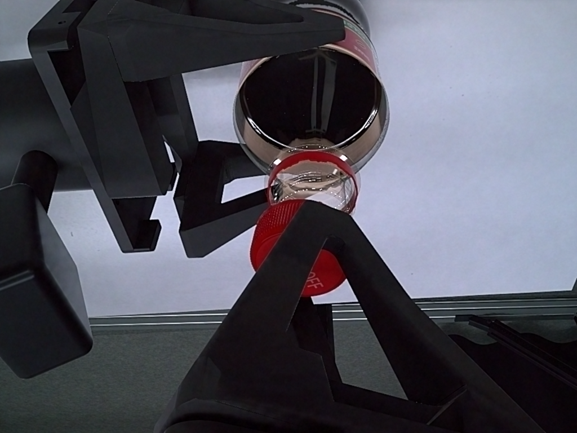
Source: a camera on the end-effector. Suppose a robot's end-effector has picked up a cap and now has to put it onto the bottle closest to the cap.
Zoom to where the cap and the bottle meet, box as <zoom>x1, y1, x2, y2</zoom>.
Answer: <zoom>240, 160, 440, 360</zoom>
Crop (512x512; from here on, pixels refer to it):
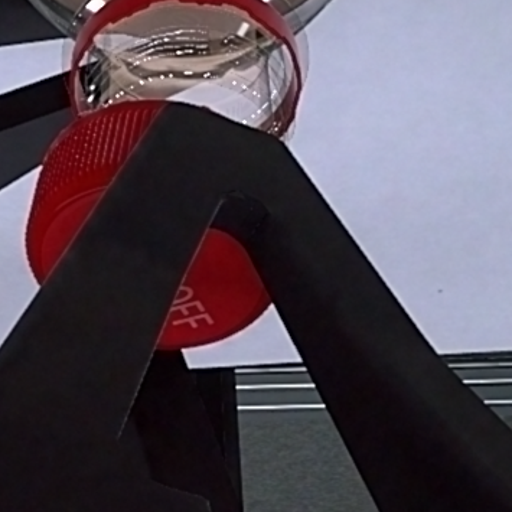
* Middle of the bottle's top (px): x=187, y=151
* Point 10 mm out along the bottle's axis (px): x=188, y=209
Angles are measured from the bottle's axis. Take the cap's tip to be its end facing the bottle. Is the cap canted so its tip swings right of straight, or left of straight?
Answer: Right
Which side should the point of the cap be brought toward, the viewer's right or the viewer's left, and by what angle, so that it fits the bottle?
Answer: The viewer's left, 7°
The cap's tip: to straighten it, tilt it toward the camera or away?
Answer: Toward, by 3°.
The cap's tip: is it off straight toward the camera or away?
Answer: Away, by 3°.
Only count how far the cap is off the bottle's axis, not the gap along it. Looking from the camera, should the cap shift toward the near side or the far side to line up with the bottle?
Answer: Near side
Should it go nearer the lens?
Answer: Yes
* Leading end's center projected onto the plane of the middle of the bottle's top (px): x=163, y=155
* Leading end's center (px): x=164, y=195
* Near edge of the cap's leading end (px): x=162, y=95
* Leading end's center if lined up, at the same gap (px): x=188, y=191
